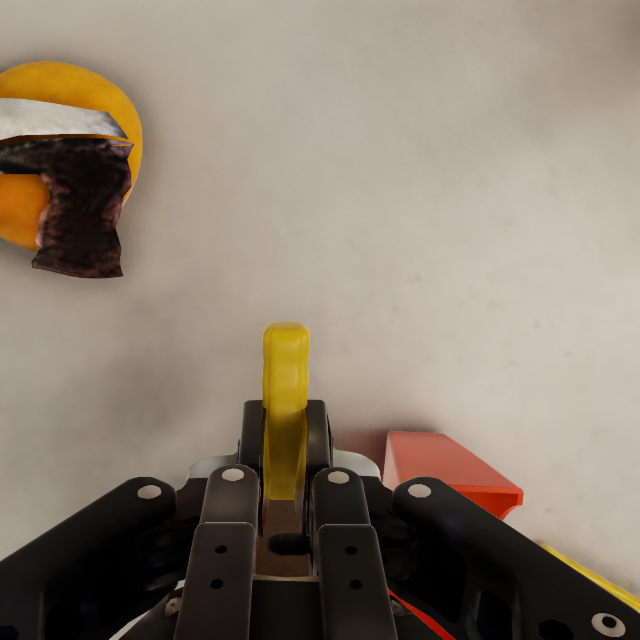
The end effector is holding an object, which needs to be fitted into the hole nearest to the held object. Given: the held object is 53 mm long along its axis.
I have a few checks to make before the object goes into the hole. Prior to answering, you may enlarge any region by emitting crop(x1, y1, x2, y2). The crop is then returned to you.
crop(110, 360, 390, 640)
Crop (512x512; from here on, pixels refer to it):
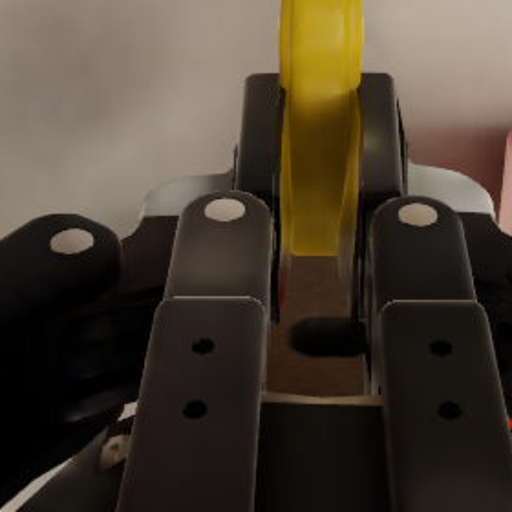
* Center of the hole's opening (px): [332, 336]
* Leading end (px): [316, 243]
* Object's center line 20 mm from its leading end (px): [318, 132]
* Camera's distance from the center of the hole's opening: 22.1 cm
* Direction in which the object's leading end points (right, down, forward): [-0.03, 0.96, 0.28]
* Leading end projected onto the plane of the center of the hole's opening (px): [313, 335]
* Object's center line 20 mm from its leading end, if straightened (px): [319, 127]
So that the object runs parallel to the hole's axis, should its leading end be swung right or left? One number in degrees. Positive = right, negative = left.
-1
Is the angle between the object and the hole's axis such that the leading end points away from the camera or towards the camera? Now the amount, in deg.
6 deg away
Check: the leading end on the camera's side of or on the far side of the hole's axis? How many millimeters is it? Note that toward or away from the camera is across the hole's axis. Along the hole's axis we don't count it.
0 mm
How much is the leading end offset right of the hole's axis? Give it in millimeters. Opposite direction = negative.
-3
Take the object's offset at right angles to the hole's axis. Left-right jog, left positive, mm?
-3 mm
